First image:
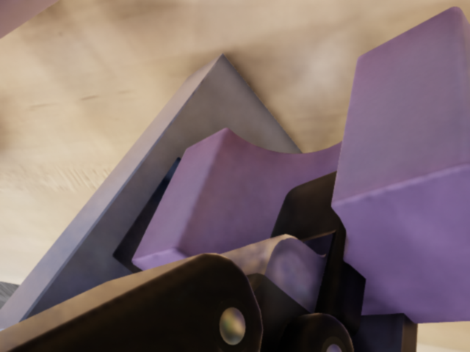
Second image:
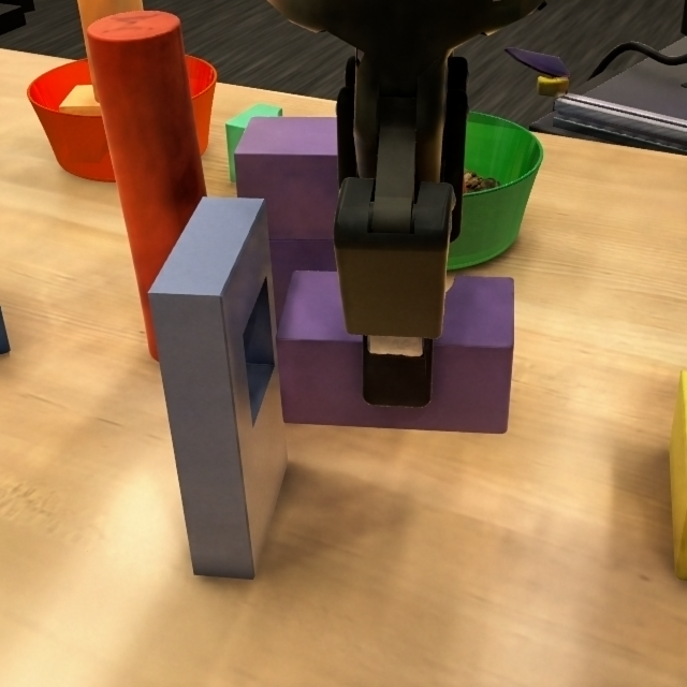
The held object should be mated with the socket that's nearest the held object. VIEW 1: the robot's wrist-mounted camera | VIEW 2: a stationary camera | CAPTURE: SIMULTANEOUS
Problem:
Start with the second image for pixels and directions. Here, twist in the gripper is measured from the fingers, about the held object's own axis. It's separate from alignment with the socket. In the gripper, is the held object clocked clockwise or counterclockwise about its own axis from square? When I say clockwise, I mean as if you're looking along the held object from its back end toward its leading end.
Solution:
counterclockwise
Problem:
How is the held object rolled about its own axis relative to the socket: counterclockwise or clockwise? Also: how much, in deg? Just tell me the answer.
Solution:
counterclockwise, 6°
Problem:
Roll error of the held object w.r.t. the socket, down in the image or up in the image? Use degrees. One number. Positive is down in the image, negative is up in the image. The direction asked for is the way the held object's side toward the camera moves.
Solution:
6
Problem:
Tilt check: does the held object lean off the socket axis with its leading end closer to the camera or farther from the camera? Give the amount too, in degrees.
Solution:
closer, 1°
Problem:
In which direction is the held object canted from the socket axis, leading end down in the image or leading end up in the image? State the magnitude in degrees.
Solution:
0°
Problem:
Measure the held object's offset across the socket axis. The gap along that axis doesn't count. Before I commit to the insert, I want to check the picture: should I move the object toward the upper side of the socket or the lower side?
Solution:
Move it toward the lower side in the picture.
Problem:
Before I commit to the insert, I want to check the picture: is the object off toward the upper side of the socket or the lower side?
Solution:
It's off toward the upper side in the picture.
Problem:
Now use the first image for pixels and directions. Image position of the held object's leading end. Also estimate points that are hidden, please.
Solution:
[208, 238]
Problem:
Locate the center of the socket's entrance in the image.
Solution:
[192, 242]
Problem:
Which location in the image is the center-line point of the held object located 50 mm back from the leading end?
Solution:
[367, 192]
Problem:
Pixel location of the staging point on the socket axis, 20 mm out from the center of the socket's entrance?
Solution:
[239, 230]
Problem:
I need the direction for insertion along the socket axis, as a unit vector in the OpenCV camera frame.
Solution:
[-0.70, 0.27, 0.66]
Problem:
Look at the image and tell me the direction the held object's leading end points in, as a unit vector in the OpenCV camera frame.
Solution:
[-0.69, 0.28, 0.67]
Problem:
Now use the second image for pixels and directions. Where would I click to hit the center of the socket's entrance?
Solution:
[259, 351]
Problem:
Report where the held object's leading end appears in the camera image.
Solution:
[287, 346]
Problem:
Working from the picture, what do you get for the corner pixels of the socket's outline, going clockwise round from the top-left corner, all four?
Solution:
[266, 274], [274, 365], [252, 429], [242, 334]
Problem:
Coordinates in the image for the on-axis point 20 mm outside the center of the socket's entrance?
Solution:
[316, 353]
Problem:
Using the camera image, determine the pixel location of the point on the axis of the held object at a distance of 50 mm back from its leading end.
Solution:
[432, 352]
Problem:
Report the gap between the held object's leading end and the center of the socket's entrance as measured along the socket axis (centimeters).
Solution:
0.94 cm
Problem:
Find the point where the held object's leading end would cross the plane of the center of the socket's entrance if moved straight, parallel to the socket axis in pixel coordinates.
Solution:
[260, 345]
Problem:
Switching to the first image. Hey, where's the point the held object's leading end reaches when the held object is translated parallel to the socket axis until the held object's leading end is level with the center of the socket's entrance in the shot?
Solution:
[187, 243]
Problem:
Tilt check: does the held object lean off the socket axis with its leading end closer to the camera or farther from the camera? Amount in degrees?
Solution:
0°
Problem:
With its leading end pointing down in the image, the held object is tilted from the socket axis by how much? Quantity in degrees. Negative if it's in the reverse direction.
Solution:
1
